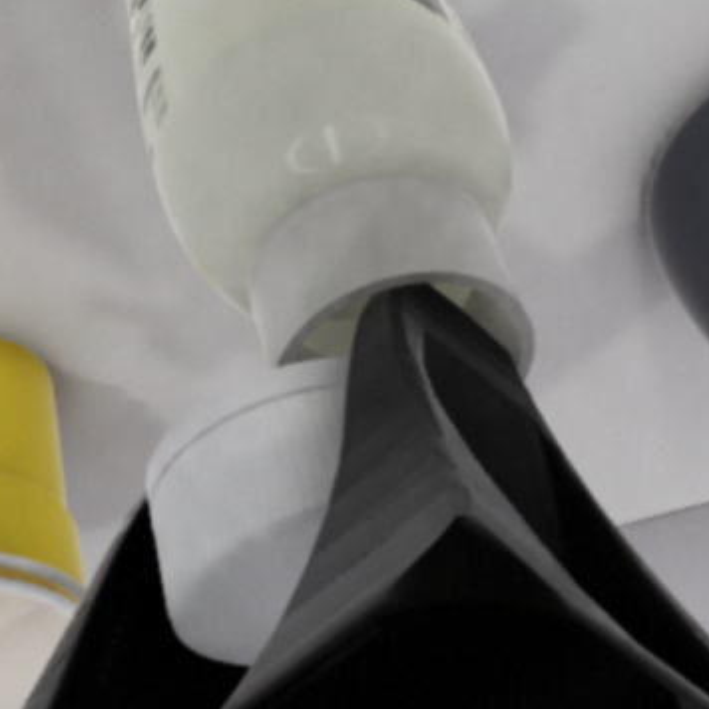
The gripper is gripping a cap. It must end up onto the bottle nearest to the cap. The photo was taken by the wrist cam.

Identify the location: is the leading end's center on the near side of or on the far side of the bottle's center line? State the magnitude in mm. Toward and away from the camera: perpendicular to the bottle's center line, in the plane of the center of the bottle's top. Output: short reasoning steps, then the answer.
Leading end at (301, 457), bottle at (405, 372)
Gap along the axis ≈ 2.9 mm
Pushed straight on, it lands at (297, 439)
Its miss has a component of 35.6 px to the far side
Scale that way ≈ 5.2 px/mm
Offset = 35.6 / 5.2 = 6.8 mm
Answer: 6.8 mm to the far side
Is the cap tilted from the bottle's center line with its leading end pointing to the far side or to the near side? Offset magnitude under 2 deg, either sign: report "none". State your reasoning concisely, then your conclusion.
If it were straight, the cap would be seen about 53° from end-on
It's seen about 58° from end-on
Its rear end leans 58 - 53 = 5° to the far side, so its leading end points to the near side
Answer: near side
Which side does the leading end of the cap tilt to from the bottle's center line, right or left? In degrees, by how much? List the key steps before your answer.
Leading end at (301, 457)
10 mm back along its center line: (321, 529)
If it were straight, that would be at (316, 526)
The difference has a component of 3.0 px right
At about 8.48 px/mm, that's 3.0 / 8.48 = 0.4 mm
Its rear end leans asin(0.4 / 10) = 2° that way, so its leading end points left
Answer: 2 deg left
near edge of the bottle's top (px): (384, 277)
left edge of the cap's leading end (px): (152, 504)
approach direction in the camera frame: [-0.18, -0.58, 0.80]
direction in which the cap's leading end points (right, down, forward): [-0.23, -0.64, 0.73]
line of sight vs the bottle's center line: 50 deg
